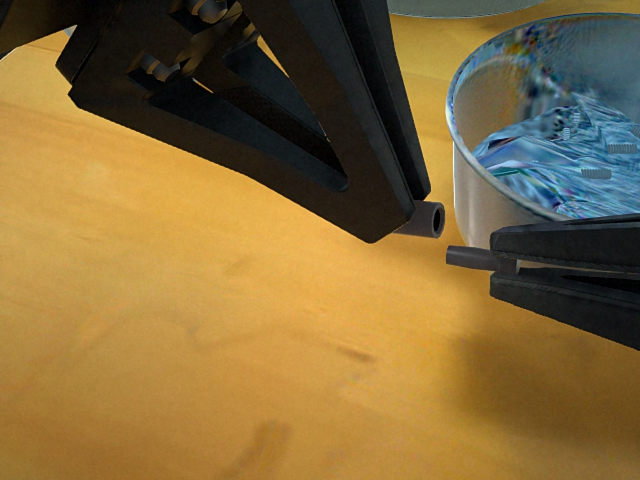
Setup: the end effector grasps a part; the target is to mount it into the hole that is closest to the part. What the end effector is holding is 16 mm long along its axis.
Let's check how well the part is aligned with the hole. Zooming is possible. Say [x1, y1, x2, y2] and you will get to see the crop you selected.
[400, 170, 540, 310]
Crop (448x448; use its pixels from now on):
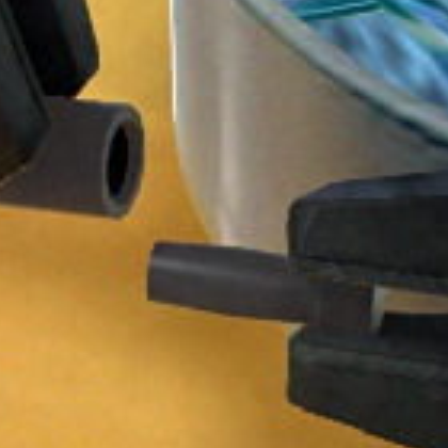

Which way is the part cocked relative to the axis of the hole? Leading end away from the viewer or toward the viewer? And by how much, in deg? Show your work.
If it were straight, the part would be seen about 69° from end-on
It's seen about 78° from end-on
Its back end leans 78 - 69 = 9° away from the viewer, so its leading end points toward the viewer
Final answer: Toward, 9°

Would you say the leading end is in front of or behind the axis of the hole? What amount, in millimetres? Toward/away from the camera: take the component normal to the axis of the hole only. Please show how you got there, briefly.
Leading end at (153, 271), hole at (122, 161)
Gap along the axis ≈ 3.2 mm
Pushed straight in, it lands at (112, 265)
Its miss has a component of 5.2 px away from the viewer
Scale that way ≈ 5.14 px/mm
Offset = 5.2 / 5.14 = 1.0 mm
Final answer: Behind, 1.0 mm

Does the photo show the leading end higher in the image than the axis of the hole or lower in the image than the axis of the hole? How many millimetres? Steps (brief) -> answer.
Leading end at (153, 271), hole at (122, 161)
Gap along the axis ≈ 3.2 mm
Pushed straight in, it lands at (112, 265)
Its miss has a component of 103.9 px toward the bottom of the picture
Scale that way ≈ 13.66 px/mm
Offset = 103.9 / 13.66 = 7.6 mm
Final answer: Lower, 7.6 mm

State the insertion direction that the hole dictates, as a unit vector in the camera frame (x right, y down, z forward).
[-0.85, -0.13, 0.52]

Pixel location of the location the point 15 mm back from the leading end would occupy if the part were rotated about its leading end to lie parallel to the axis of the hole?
(357, 302)
